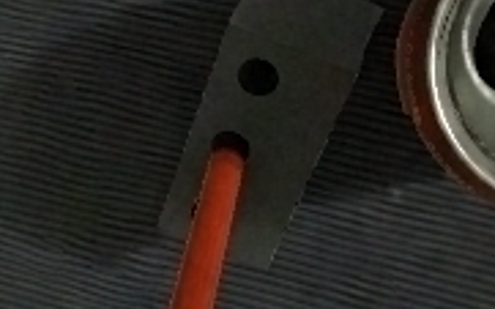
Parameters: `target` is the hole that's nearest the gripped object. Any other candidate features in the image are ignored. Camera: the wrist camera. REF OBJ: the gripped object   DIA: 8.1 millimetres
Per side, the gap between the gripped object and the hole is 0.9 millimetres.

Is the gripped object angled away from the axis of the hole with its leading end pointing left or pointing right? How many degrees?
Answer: 5 deg left

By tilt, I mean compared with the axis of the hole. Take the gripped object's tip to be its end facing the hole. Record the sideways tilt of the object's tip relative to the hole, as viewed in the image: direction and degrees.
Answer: Left, 5°

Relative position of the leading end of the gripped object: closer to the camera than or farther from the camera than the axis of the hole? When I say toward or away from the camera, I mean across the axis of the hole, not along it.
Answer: closer

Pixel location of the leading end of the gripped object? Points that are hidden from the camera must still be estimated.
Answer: (227, 160)

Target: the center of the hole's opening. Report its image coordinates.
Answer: (230, 148)

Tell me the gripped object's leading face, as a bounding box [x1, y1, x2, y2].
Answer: [210, 146, 244, 174]

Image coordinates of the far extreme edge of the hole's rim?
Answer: (224, 163)

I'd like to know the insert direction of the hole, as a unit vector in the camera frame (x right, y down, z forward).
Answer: [0.22, -0.53, 0.82]

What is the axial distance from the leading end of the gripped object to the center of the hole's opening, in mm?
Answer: 9.6

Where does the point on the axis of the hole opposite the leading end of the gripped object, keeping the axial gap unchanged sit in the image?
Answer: (221, 169)

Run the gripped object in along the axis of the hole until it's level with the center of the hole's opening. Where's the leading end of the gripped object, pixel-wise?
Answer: (235, 140)
